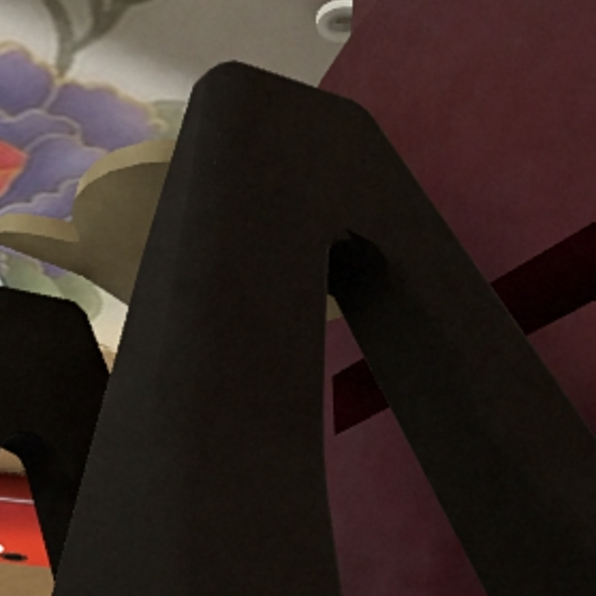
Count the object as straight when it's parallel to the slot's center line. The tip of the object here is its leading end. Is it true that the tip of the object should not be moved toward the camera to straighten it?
No
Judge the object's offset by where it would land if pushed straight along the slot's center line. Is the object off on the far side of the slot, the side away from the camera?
Yes
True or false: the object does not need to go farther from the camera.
True
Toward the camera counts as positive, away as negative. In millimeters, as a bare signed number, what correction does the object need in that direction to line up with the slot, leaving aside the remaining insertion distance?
6.1
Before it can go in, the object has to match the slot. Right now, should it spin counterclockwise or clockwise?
counterclockwise
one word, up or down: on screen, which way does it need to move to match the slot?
up
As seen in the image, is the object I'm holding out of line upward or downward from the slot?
downward
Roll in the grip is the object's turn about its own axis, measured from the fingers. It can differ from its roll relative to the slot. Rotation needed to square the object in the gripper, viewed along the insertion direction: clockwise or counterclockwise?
Counterclockwise
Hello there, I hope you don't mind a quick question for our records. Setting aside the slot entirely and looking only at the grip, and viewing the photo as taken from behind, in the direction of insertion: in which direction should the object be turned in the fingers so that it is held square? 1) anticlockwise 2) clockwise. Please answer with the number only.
1
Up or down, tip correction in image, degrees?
Up 8°
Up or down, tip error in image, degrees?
Down 8°
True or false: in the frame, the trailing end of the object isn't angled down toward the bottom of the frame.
True
